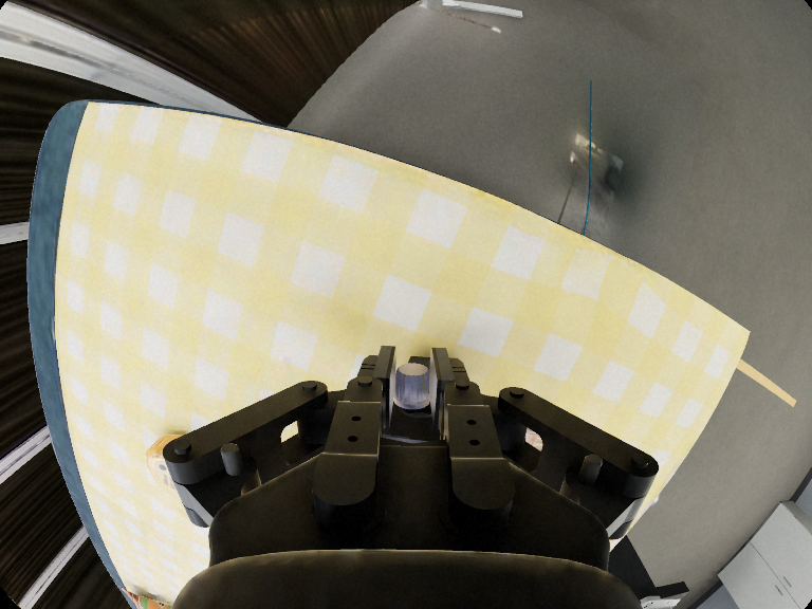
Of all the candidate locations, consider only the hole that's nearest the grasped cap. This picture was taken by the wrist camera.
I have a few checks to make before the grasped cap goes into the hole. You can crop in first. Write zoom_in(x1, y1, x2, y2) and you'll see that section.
zoom_in(350, 350, 460, 460)
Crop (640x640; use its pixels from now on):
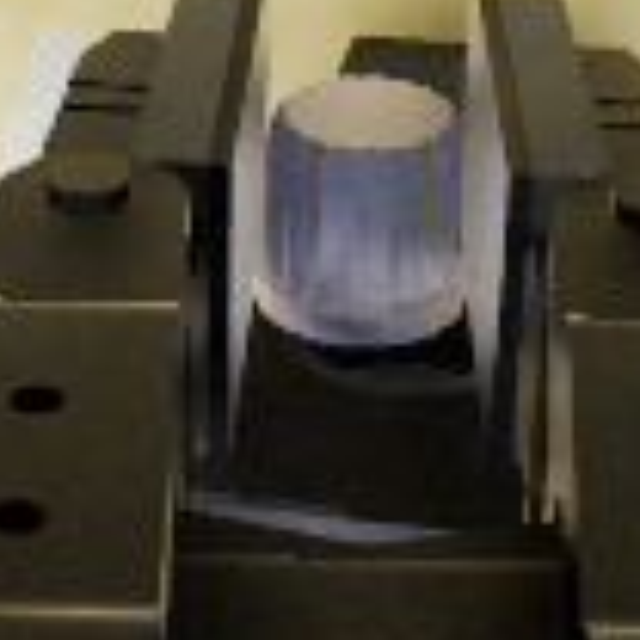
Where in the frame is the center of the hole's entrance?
(408, 322)
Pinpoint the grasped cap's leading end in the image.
(360, 292)
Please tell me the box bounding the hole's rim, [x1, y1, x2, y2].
[297, 267, 519, 381]
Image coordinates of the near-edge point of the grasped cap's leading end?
(357, 346)
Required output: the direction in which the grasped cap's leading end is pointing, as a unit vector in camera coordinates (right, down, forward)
[-0.03, 0.97, 0.25]
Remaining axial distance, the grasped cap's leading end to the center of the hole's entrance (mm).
1.7 mm
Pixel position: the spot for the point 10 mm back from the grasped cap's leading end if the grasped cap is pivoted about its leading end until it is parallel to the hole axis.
(362, 183)
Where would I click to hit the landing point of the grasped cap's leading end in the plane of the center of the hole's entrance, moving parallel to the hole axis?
(360, 310)
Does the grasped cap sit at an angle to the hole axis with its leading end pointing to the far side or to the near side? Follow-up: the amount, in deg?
0 degrees
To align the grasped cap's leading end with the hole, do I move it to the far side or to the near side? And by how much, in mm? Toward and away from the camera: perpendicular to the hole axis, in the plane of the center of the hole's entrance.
1.8 mm to the near side
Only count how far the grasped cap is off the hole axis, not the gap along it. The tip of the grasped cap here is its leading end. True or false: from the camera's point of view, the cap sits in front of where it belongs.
False
